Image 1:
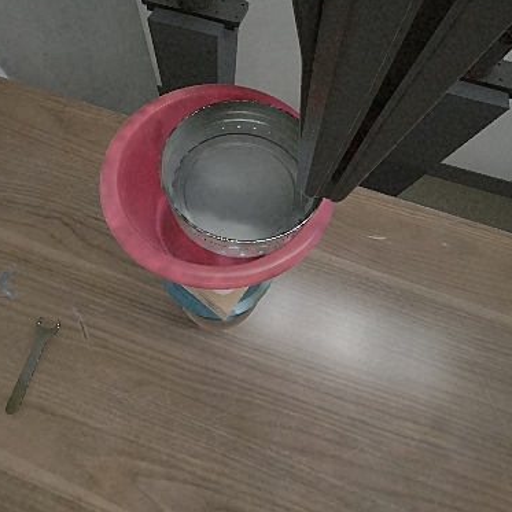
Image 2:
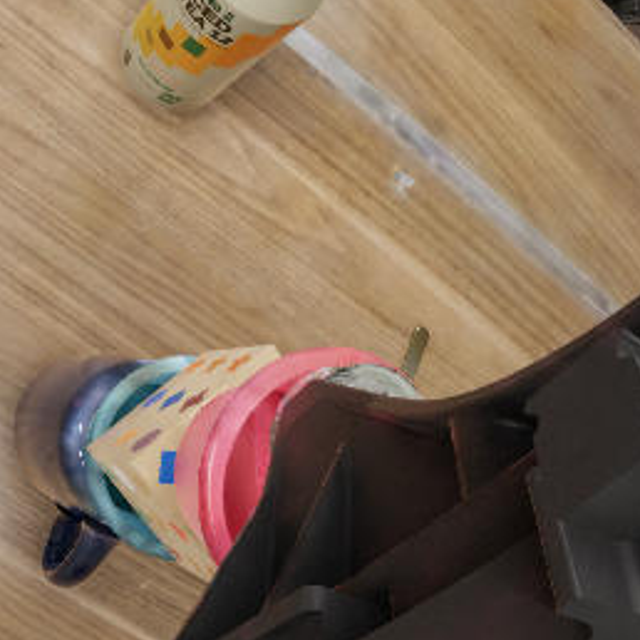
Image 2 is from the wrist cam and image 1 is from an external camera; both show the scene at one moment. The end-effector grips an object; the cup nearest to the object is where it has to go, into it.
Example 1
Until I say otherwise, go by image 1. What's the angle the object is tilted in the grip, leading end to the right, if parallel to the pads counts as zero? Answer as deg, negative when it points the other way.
0
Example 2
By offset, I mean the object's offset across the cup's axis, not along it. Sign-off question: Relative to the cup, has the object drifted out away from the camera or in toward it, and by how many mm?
In toward the camera, 10 mm
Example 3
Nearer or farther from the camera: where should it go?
farther
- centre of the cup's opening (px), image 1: (219, 166)
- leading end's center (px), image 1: (239, 191)
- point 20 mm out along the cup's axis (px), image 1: (219, 118)
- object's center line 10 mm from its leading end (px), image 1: (242, 172)
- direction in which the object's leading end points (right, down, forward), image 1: [-0.02, 0.42, 0.91]
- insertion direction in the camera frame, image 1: [-0.03, 0.42, 0.91]
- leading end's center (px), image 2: (335, 442)
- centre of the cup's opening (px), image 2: (337, 488)
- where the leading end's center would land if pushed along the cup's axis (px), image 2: (327, 441)
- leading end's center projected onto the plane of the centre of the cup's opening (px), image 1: (238, 198)
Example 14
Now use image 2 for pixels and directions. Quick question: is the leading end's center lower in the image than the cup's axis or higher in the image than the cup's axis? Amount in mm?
higher, 11 mm
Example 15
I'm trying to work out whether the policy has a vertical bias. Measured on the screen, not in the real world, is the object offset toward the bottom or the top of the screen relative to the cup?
Top
